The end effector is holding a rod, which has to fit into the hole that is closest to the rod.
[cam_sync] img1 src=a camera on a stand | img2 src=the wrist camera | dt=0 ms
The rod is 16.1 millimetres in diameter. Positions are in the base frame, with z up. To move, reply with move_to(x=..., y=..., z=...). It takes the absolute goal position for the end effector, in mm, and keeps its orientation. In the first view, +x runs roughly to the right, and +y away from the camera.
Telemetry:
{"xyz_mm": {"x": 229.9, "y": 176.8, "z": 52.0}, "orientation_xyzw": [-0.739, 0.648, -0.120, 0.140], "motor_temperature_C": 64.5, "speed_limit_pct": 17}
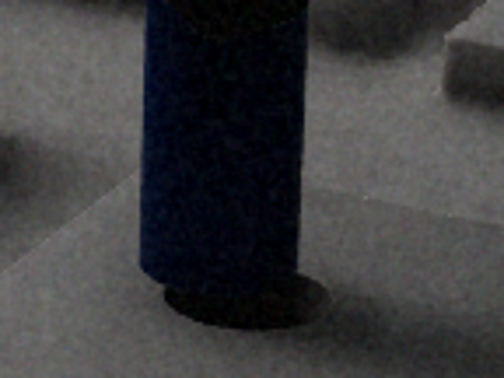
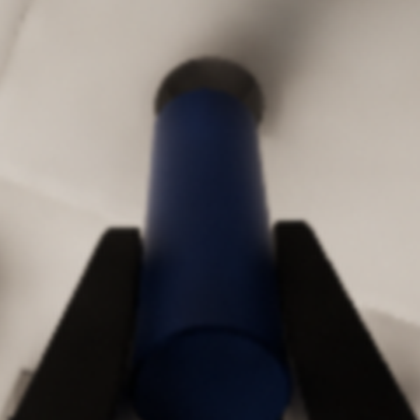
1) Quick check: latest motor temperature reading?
64.5 C
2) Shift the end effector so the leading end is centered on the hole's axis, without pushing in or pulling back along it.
move_to(x=233.1, y=176.4, z=52.0)
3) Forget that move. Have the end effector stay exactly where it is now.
move_to(x=229.9, y=176.8, z=52.0)
